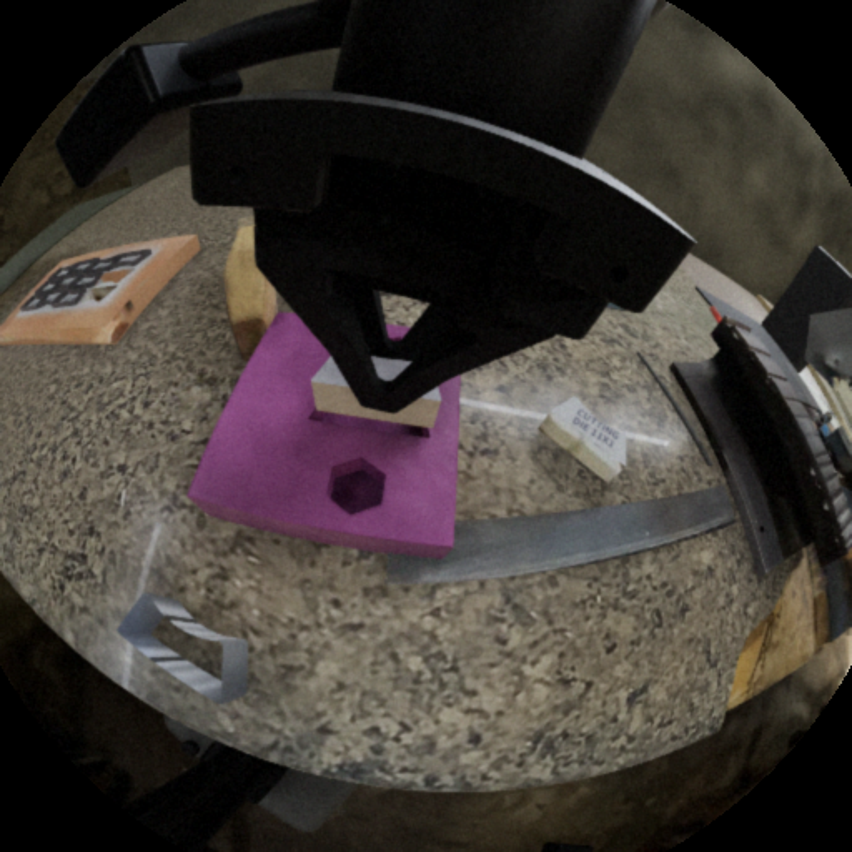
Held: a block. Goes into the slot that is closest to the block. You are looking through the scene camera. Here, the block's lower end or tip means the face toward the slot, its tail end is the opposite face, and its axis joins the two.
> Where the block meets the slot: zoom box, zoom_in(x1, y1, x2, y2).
zoom_in(260, 270, 530, 540)
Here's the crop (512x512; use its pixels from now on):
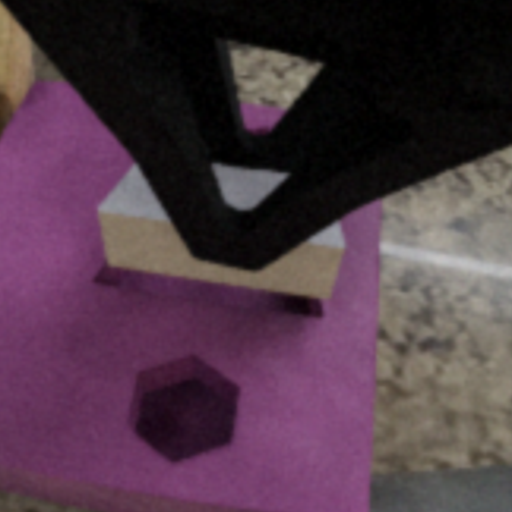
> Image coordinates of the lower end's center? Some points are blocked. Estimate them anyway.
(225, 245)
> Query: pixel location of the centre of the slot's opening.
(215, 257)
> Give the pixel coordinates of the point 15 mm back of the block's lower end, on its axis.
(227, 199)
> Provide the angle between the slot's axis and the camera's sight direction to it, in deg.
37.4 degrees
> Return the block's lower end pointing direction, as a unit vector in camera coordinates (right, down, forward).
[-0.15, 0.56, 0.82]
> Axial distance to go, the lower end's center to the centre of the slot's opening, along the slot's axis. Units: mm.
5.2 mm
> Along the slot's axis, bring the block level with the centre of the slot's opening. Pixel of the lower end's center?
(224, 259)
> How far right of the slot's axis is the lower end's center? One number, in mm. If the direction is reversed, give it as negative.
2.1
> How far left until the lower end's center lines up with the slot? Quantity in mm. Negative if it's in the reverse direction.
2.1
